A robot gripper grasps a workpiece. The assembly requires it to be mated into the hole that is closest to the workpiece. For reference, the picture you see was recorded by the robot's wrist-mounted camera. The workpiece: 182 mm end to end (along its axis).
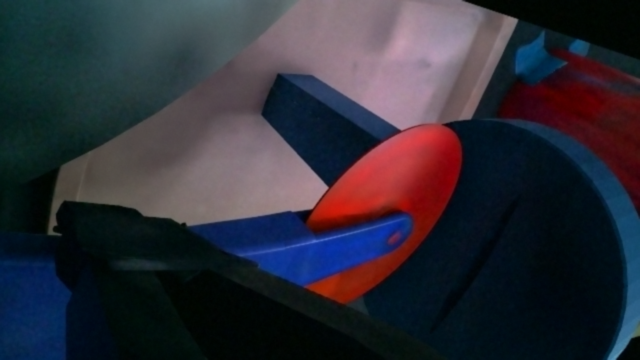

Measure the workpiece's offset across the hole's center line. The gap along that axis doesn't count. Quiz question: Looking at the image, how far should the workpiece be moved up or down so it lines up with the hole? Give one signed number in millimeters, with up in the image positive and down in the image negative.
-17.6 mm

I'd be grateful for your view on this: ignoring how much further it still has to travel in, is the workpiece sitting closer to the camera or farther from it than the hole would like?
farther

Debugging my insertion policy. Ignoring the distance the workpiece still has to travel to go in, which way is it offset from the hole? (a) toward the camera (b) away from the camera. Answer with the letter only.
b

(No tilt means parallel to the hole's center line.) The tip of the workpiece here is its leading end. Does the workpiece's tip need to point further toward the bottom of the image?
No

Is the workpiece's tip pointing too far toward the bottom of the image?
Yes

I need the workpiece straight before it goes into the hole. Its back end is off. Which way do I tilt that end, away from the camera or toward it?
Toward the camera.

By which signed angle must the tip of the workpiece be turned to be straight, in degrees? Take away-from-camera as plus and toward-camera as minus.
+2°

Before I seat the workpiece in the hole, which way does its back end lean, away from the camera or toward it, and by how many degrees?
Away from the camera, by 2 degrees.
